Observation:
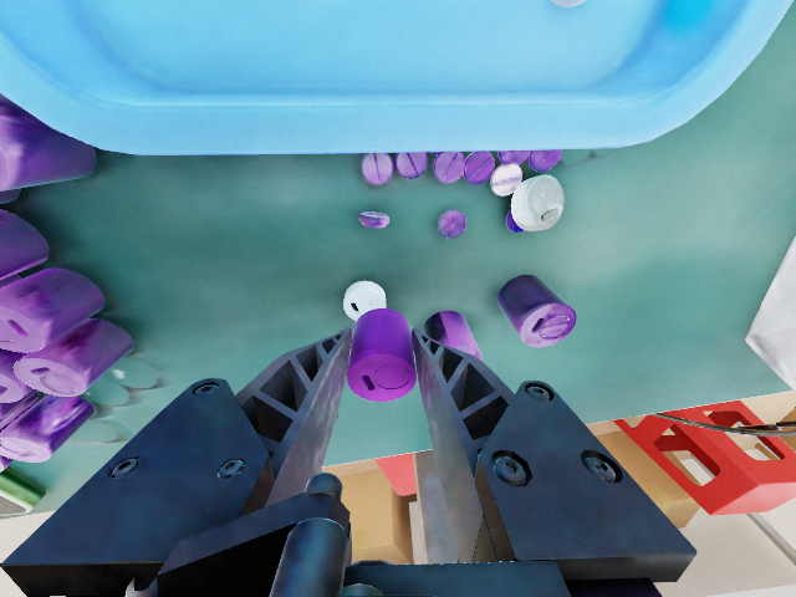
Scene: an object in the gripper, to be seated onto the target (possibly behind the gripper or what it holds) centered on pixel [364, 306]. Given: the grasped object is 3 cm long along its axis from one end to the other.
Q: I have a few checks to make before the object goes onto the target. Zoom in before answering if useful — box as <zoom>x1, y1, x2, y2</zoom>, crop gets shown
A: <zoom>270, 240, 440, 410</zoom>
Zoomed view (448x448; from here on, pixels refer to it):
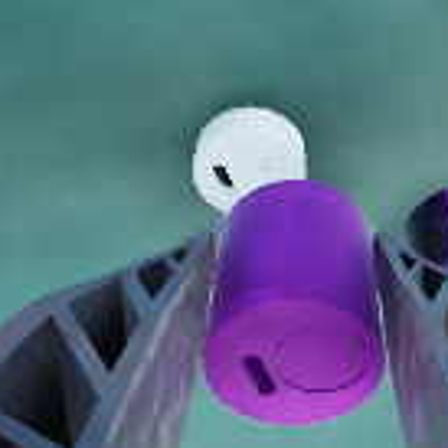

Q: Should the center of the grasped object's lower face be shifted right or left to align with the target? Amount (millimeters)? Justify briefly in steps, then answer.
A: Leading end at (295, 239), target at (249, 174)
Gap along the axis ≈ 18.1 mm
Pushed straight on, it lands at (294, 183)
Its miss has a component of 44.3 px right
Scale that way ≈ 4.88 px/mm
Offset = 44.3 / 4.88 = 9.1 mm
Answer: Left, 9.1 mm

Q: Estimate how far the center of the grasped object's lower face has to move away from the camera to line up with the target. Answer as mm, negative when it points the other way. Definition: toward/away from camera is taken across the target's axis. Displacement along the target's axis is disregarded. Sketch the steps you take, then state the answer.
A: Leading end at (295, 239), target at (249, 174)
Gap along the axis ≈ 18.1 mm
Pushed straight on, it lands at (294, 183)
Its miss has a component of 8.1 px farther from the camera
Scale that way ≈ 4.0 px/mm
Offset = 8.1 / 4.0 = 2.0 mm
Answer: -2.0

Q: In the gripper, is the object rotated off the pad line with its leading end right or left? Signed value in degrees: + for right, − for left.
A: -1

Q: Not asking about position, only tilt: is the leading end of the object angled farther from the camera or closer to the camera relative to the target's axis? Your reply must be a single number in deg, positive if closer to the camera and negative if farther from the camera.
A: 0

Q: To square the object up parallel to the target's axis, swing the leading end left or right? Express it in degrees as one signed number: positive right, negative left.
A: -1
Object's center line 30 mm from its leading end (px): (294, 367)
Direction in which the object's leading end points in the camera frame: [-0.05, -0.53, 0.84]
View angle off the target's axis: 34°
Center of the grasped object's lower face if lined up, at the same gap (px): (245, 229)
